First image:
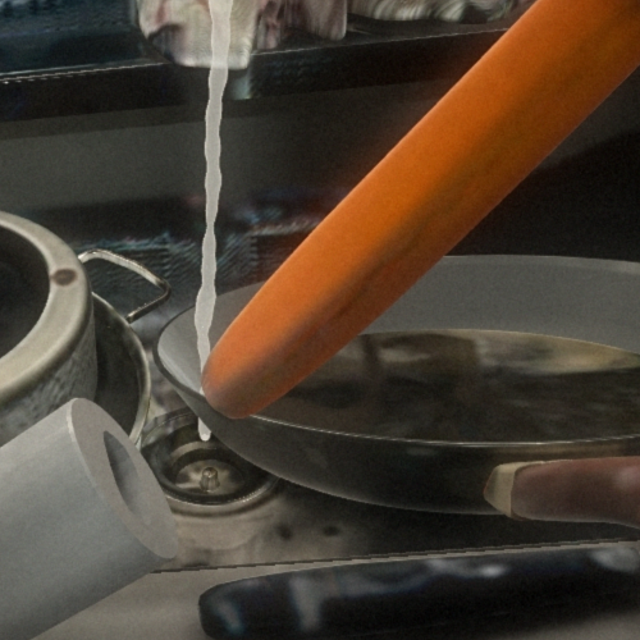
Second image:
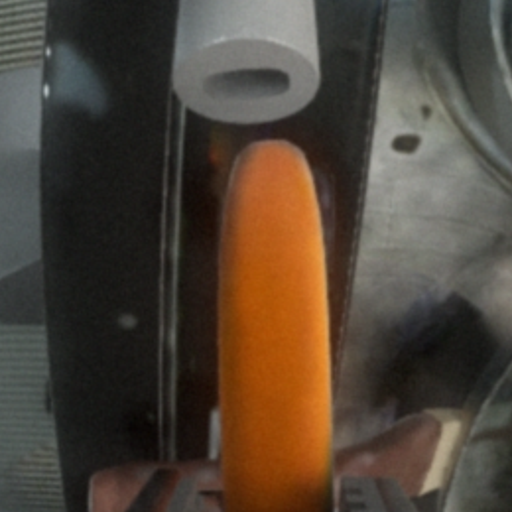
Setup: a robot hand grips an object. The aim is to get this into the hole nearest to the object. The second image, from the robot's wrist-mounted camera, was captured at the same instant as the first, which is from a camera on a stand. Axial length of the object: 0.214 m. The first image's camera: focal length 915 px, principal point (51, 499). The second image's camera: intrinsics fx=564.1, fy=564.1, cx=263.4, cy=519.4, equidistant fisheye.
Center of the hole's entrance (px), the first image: (126, 476)
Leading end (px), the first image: (215, 400)
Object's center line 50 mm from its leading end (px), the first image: (483, 132)
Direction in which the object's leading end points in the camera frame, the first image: [-0.59, 0.62, 0.51]
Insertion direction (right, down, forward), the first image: [-0.79, 0.49, 0.37]
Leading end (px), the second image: (270, 149)
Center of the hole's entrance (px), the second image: (246, 84)
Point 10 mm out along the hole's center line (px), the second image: (246, 120)
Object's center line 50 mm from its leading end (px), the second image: (276, 370)
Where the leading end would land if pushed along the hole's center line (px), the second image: (269, 84)
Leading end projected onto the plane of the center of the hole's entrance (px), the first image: (122, 458)
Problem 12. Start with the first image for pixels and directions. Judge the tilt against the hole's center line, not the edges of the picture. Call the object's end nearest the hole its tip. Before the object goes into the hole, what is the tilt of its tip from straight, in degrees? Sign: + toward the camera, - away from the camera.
-10°
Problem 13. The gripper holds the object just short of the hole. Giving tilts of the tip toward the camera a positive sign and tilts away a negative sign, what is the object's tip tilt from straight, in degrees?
-10°
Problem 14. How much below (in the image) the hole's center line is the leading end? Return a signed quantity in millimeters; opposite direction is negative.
-2.9
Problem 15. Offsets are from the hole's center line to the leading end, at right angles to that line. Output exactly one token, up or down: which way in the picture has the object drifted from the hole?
up
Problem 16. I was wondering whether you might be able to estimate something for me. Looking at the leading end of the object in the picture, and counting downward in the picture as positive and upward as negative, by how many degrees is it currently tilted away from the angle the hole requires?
+12°
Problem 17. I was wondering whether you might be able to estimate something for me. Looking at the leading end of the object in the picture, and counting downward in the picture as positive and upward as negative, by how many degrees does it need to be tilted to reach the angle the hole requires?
-12°
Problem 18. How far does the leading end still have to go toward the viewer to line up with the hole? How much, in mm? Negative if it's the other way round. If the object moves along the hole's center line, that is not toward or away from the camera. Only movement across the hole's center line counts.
3.7
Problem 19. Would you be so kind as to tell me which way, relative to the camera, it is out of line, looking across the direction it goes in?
Away from the camera
